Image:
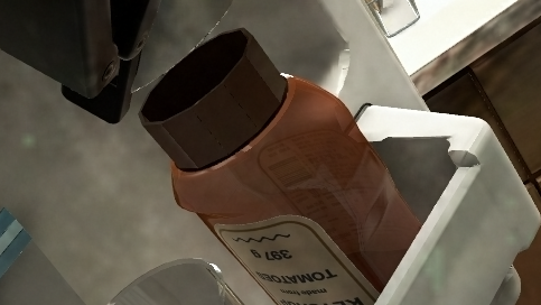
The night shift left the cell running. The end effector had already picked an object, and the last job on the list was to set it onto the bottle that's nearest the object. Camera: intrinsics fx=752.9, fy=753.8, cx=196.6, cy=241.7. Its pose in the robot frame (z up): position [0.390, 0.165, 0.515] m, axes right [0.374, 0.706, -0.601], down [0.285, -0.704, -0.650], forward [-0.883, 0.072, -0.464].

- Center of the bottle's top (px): [193, 75]
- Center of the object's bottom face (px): [168, 41]
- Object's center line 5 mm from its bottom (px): [158, 28]
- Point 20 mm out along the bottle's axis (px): [155, 28]
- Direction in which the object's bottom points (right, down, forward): [0.60, 0.66, 0.45]
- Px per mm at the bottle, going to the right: 3.0
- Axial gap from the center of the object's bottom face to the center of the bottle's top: 15.1 mm
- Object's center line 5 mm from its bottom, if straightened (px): [158, 28]
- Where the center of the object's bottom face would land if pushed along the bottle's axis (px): [196, 76]
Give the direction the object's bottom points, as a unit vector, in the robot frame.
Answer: [0.02, 0.00, -1.00]
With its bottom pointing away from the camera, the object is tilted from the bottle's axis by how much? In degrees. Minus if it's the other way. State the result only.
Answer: -1
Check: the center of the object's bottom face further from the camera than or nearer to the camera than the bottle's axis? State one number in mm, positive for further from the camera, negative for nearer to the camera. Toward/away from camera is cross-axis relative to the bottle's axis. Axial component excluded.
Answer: -3.2
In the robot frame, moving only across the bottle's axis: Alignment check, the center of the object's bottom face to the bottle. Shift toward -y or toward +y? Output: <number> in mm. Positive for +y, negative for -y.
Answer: 0.1
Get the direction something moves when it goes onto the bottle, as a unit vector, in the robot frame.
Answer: [0.00, 0.00, -1.00]
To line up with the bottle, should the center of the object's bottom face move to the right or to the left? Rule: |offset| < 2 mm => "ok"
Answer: ok
